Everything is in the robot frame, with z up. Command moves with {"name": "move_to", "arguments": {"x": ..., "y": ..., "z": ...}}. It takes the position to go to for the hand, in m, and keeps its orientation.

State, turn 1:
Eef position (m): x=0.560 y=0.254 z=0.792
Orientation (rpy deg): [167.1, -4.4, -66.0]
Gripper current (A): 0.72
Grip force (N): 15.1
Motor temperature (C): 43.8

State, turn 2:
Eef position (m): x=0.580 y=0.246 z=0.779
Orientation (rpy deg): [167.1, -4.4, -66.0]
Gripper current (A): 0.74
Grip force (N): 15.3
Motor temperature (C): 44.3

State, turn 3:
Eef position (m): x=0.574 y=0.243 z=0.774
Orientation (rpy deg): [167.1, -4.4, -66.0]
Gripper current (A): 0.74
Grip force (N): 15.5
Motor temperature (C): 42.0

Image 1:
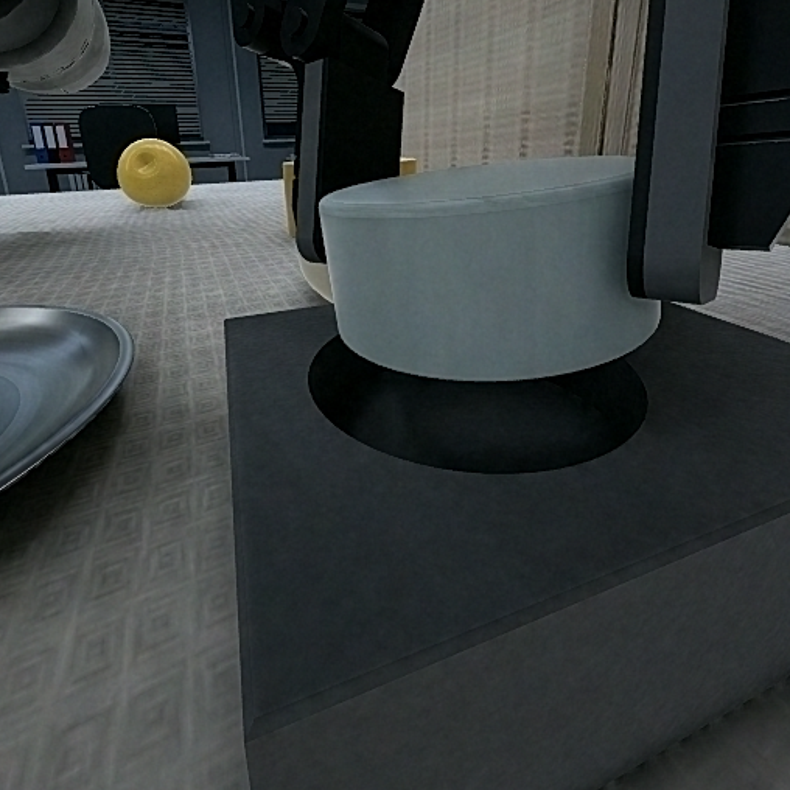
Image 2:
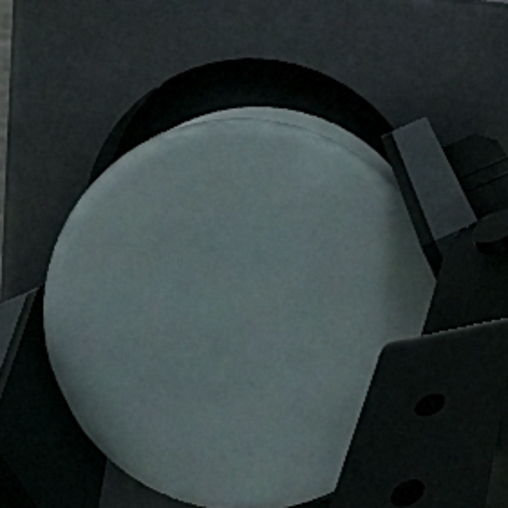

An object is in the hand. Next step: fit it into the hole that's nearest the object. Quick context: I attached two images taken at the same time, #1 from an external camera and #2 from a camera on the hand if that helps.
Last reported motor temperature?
42.0 C

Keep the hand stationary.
{"name": "move_to", "arguments": {"x": 0.574, "y": 0.243, "z": 0.774}}
